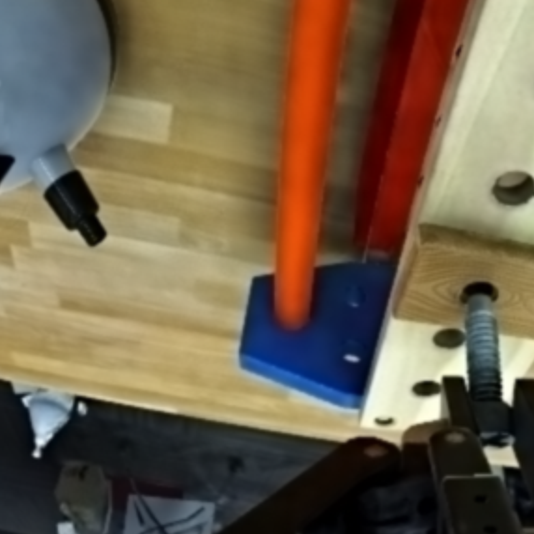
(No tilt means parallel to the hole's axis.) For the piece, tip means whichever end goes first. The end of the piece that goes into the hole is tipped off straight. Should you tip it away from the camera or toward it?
away

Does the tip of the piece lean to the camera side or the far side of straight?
It leans to the camera side, by 6.4°.

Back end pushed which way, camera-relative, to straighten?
Toward the camera.

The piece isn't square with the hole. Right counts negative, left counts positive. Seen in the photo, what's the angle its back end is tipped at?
3.7°

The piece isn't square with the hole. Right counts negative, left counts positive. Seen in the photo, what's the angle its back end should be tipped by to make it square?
-3.7°
